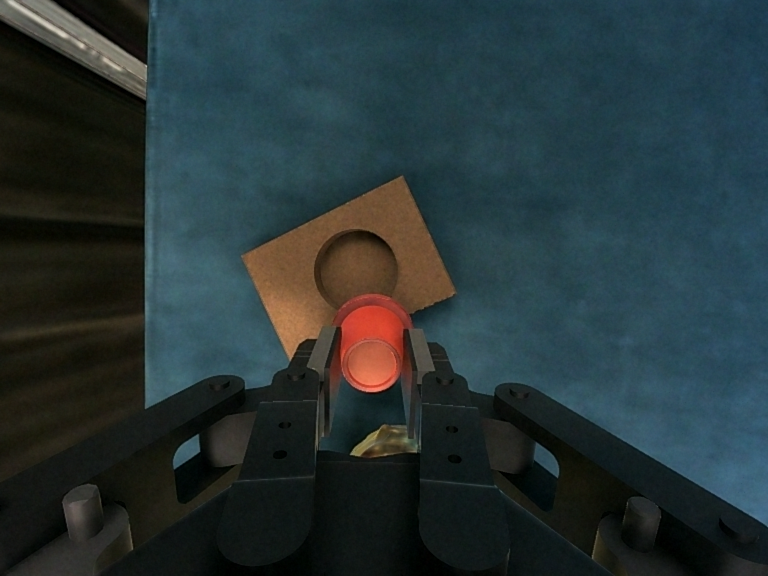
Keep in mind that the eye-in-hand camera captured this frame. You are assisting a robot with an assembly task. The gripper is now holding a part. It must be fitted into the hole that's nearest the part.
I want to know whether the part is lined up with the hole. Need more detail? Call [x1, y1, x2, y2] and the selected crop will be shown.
[200, 110, 550, 460]
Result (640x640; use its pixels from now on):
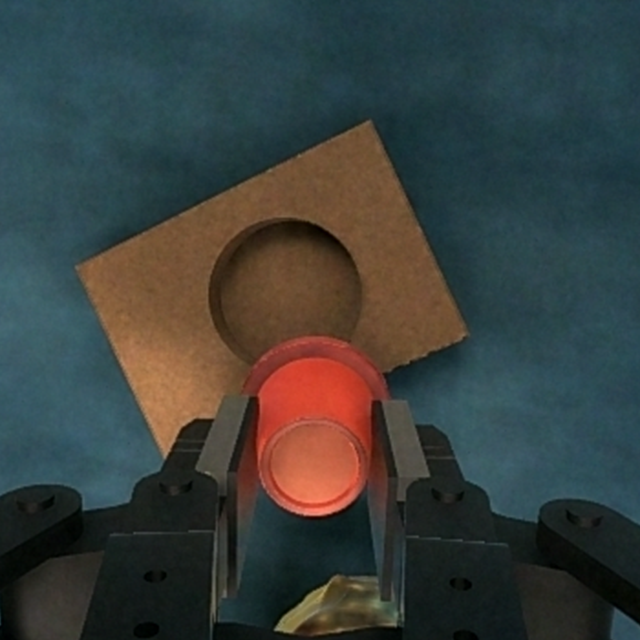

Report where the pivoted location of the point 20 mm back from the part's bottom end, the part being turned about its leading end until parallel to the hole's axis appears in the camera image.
[299, 425]

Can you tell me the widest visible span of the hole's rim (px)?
157

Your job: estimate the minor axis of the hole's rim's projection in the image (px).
153

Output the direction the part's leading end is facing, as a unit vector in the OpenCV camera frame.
[-0.02, -0.25, 0.97]

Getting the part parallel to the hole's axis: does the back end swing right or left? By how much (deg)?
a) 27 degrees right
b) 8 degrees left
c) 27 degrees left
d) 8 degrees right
b

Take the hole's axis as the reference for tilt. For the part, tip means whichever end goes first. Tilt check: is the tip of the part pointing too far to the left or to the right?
left

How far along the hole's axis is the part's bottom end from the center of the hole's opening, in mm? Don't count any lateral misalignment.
Can't tell exactly when looking along the axis: probably 0 to 14 mm. A look from the side would help.

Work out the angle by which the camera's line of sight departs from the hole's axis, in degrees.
11

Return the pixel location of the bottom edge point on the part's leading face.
[315, 477]

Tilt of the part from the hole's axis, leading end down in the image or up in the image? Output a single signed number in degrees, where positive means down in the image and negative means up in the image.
-11

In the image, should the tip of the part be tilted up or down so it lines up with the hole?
down

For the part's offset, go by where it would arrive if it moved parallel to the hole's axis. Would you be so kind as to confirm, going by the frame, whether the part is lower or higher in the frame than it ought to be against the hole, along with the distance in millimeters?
Lower, 24.4 mm

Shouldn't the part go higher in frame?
Yes

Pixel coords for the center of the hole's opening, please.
[284, 296]

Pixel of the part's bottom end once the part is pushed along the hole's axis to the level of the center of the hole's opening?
[319, 403]

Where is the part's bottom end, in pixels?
[315, 407]

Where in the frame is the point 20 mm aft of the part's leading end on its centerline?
[314, 443]
